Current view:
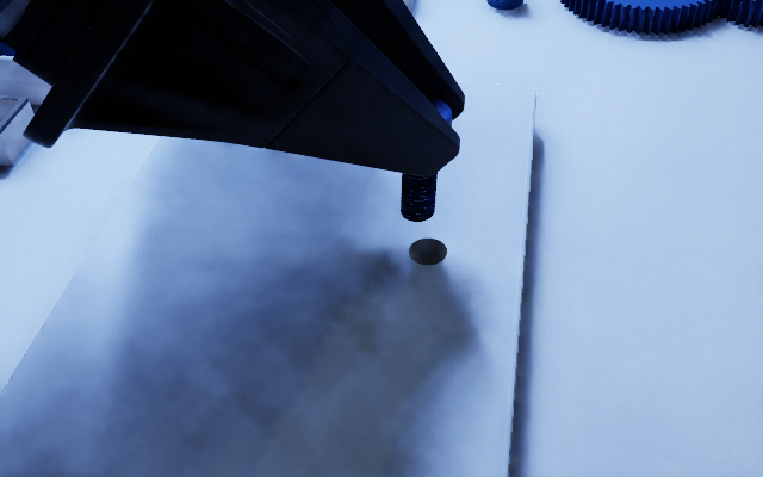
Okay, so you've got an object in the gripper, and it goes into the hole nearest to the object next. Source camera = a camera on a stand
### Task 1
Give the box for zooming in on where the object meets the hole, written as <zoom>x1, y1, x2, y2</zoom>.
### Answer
<zoom>350, 170, 480, 300</zoom>
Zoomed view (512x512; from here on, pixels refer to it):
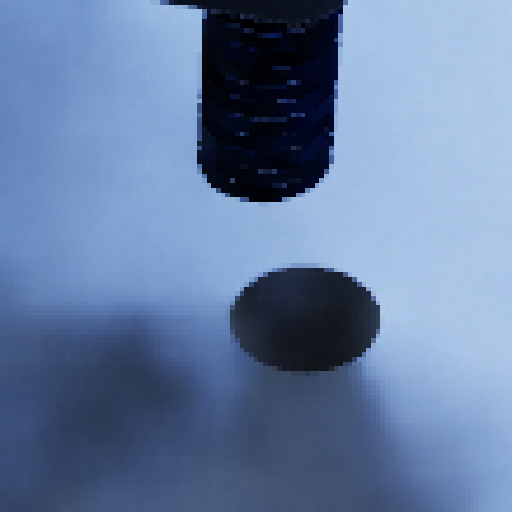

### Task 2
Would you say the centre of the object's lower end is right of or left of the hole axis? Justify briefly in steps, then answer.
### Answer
Lower end at (264, 160), hole at (305, 317)
Gap along the axis ≈ 8.6 mm
Pushed straight in, it lands at (265, 264)
Its miss has a component of 39.8 px left
Scale that way ≈ 16.3 px/mm
Offset = 39.8 / 16.3 = 2.4 mm
So: left

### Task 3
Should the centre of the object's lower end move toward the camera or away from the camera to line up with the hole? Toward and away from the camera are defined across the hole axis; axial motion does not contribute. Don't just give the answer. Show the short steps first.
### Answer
Lower end at (264, 160), hole at (305, 317)
Gap along the axis ≈ 8.6 mm
Pushed straight in, it lands at (265, 264)
Its miss has a component of 53.2 px away from the camera
Scale that way ≈ 11.36 px/mm
Offset = 53.2 / 11.36 = 4.7 mm
So: toward

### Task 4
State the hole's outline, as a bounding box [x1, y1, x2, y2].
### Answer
[231, 266, 379, 370]

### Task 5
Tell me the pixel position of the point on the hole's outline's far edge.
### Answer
(305, 266)

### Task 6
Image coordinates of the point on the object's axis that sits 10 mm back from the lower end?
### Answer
(271, 32)

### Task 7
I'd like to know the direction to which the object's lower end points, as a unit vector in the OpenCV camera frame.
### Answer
[-0.01, 0.72, 0.69]
